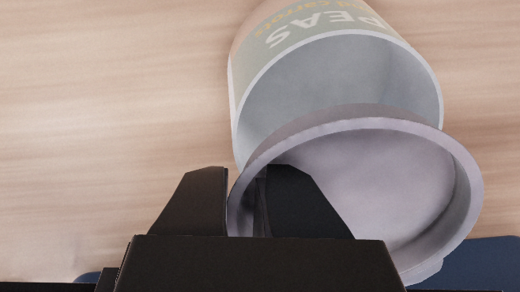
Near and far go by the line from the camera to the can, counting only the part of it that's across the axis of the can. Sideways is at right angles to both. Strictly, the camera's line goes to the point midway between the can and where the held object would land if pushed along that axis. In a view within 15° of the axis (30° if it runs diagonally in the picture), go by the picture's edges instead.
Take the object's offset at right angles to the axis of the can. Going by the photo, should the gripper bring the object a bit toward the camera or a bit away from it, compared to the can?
A bit toward the camera, 6.8 mm.
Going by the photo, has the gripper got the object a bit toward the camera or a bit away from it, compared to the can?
A bit away from the camera, 6.8 mm.
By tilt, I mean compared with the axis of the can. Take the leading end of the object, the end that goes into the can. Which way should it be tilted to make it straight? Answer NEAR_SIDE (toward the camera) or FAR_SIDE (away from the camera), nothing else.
FAR_SIDE
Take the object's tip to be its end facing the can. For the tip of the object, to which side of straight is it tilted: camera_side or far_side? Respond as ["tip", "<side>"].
["tip", "camera_side"]
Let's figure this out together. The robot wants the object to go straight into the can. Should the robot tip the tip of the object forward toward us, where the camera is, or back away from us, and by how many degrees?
Back away from us, 8 degrees.
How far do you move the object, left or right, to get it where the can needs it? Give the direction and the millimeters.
4.1 mm right
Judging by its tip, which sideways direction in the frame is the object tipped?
Right
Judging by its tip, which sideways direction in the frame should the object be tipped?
Left
